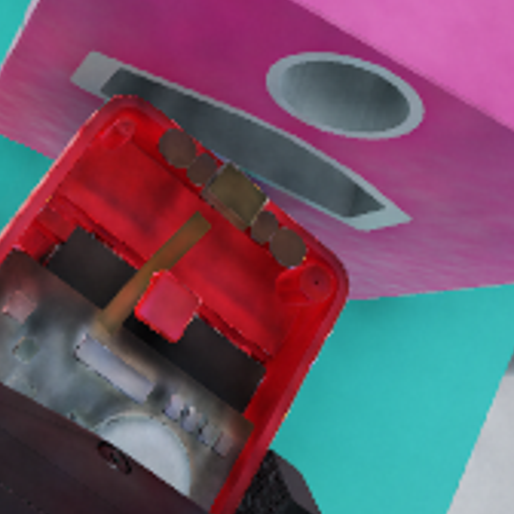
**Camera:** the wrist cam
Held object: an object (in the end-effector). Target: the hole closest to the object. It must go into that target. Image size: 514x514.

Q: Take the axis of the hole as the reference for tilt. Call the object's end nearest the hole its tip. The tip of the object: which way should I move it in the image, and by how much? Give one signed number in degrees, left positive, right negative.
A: 11.4°
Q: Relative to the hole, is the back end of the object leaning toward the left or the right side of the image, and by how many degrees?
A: Toward the left side, 11.4 degrees
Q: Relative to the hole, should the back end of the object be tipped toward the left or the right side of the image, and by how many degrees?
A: Toward the right side, 11.4 degrees
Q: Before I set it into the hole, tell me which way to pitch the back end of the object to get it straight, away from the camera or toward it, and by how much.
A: Away from the camera by 6.7°
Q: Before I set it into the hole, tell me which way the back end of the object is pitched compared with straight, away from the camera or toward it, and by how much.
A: Toward the camera by 6.7°
